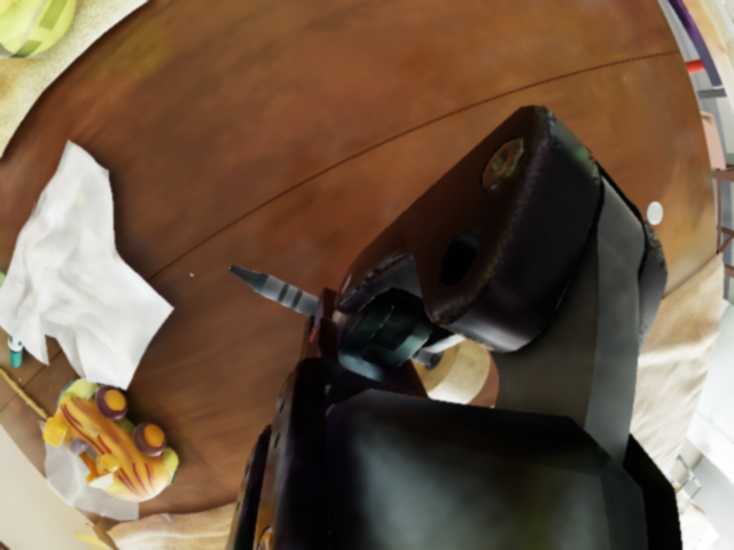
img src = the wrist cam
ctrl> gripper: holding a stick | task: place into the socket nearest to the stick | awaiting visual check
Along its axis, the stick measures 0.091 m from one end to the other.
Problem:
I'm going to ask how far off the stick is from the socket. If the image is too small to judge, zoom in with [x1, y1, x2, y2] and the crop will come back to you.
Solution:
[400, 320, 520, 440]
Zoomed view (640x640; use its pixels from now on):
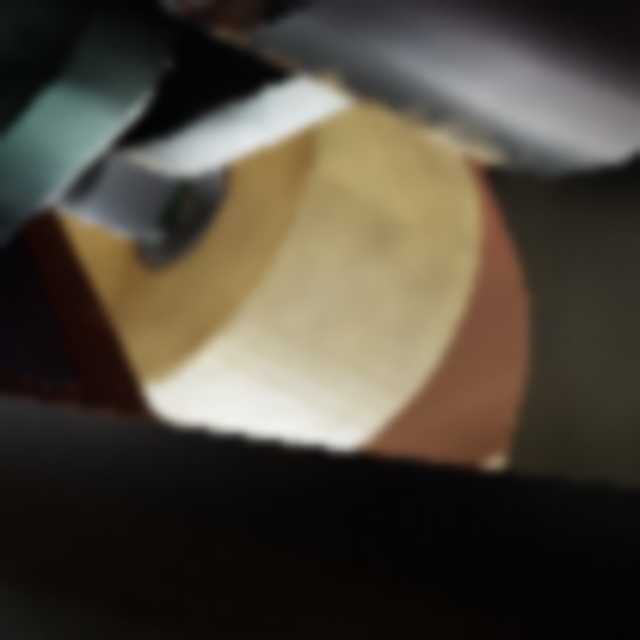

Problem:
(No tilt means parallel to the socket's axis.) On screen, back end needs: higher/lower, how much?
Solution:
Higher, 6°

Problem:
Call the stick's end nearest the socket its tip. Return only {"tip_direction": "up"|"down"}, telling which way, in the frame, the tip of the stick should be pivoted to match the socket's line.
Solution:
{"tip_direction": "down"}

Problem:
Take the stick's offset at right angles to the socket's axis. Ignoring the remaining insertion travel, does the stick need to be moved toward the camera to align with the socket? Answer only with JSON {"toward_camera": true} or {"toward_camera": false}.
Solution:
{"toward_camera": false}

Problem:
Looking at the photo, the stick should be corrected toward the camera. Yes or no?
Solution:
No

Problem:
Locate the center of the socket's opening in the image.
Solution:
(181, 207)

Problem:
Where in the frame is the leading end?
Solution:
(168, 202)

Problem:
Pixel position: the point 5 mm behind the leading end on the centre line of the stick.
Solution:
(119, 182)

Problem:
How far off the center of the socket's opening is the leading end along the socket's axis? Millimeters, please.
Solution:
3.0 mm

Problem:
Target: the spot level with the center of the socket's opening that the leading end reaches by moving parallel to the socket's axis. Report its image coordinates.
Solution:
(195, 217)

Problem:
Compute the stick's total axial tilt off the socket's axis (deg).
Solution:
6 degrees
